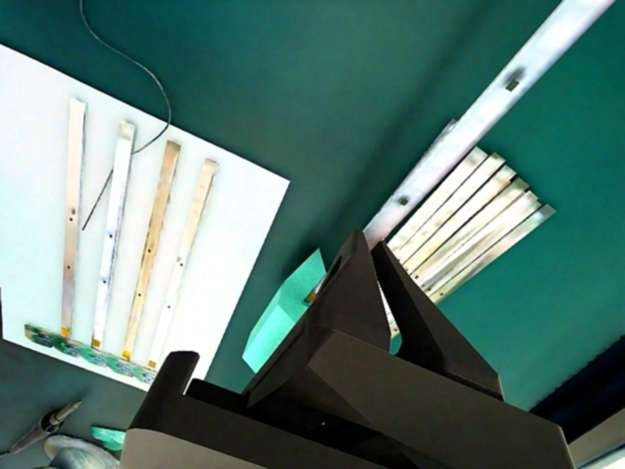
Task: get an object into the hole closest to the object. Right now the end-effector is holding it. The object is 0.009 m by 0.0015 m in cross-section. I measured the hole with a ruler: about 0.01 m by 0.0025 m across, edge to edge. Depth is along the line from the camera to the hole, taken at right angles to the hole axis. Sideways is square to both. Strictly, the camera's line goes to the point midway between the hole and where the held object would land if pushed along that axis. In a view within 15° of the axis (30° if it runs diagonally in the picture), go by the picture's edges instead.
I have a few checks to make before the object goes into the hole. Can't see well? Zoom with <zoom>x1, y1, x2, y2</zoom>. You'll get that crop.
<zoom>250, 260, 350, 360</zoom>
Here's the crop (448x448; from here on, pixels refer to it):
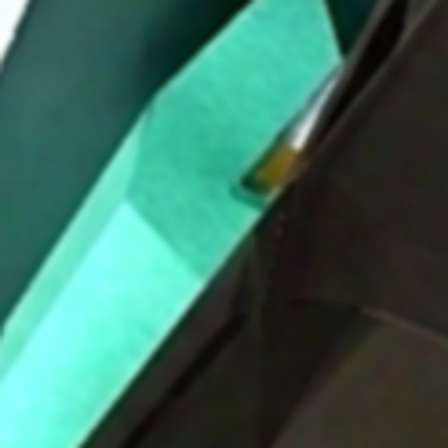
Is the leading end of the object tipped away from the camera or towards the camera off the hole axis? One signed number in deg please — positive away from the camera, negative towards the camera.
18
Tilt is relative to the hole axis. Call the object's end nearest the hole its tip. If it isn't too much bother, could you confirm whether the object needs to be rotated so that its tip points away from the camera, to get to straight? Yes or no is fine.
No
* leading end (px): [271, 194]
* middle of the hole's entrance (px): [263, 206]
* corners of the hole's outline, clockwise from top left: [231, 183], [298, 216], [296, 229], [228, 196]
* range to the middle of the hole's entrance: 20.2 cm
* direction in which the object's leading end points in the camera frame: [-0.39, 0.56, 0.73]
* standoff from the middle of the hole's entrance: 2 mm
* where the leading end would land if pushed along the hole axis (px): [263, 204]
